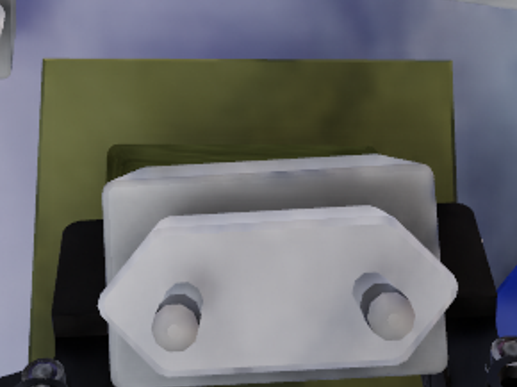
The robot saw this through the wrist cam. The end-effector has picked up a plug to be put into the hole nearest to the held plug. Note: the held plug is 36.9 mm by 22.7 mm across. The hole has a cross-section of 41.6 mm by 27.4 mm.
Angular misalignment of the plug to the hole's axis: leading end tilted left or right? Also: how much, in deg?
left, 1 degree
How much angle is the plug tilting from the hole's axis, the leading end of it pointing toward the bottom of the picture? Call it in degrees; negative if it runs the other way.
-9
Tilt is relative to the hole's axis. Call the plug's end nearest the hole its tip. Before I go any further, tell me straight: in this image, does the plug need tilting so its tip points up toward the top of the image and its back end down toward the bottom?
No
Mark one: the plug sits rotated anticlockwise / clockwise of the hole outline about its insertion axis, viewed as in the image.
anticlockwise
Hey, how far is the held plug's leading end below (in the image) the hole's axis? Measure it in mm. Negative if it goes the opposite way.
0.9
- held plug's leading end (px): (265, 239)
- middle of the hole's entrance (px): (241, 236)
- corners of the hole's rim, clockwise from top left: (107, 143), (378, 145), (383, 332), (101, 328)
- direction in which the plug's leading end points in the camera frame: [0.03, 0.13, 0.99]
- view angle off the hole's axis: 4 degrees
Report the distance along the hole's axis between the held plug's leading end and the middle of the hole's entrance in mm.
Hard to tell when looking along the axis: about 2 to 23 mm. A look from the side would help.
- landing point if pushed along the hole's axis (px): (265, 242)
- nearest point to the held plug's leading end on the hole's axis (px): (240, 232)
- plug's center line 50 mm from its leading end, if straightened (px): (263, 207)
